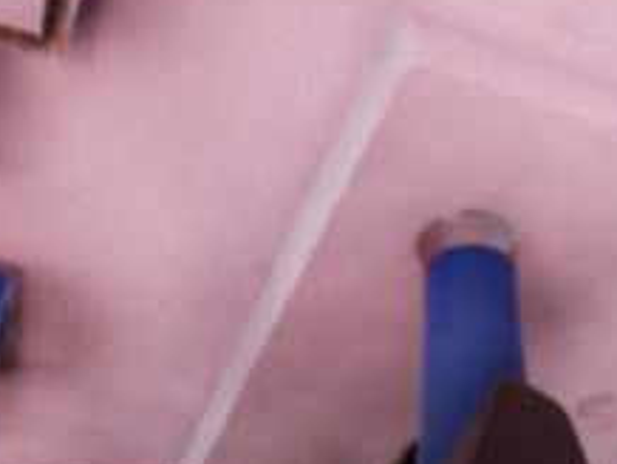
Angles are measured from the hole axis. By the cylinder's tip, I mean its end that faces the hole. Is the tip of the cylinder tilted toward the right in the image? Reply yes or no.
yes
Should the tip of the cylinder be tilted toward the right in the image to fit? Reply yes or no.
no
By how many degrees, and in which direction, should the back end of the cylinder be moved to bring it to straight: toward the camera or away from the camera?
5°, away from the camera
